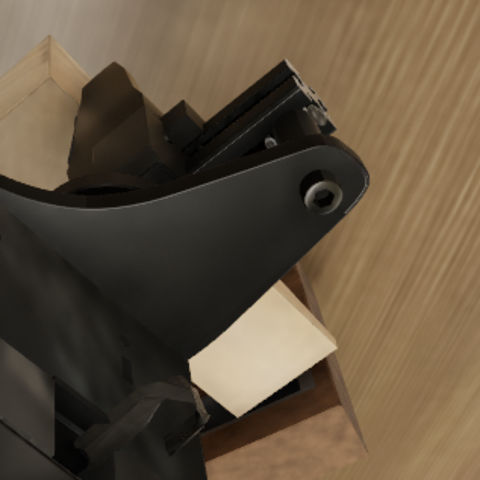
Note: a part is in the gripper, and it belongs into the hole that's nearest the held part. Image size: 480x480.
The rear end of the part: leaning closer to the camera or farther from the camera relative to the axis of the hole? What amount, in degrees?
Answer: farther, 4°

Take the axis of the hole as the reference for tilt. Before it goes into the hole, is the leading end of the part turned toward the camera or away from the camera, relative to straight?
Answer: toward
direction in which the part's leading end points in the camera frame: [0.66, 0.65, 0.37]

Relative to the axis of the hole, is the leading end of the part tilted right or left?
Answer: right

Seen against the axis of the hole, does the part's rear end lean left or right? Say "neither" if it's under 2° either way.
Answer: left
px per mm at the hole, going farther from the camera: 2.7

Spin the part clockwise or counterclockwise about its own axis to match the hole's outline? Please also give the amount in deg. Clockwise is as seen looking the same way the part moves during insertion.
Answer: counterclockwise, 1°

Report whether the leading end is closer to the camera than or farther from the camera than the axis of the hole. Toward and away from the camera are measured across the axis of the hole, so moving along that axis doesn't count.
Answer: closer
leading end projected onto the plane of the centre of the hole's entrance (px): (299, 400)

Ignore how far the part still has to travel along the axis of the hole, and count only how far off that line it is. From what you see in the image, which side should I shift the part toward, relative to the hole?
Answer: The left

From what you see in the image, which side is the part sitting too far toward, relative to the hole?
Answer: The right
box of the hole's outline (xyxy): [167, 360, 300, 446]
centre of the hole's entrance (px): (232, 403)
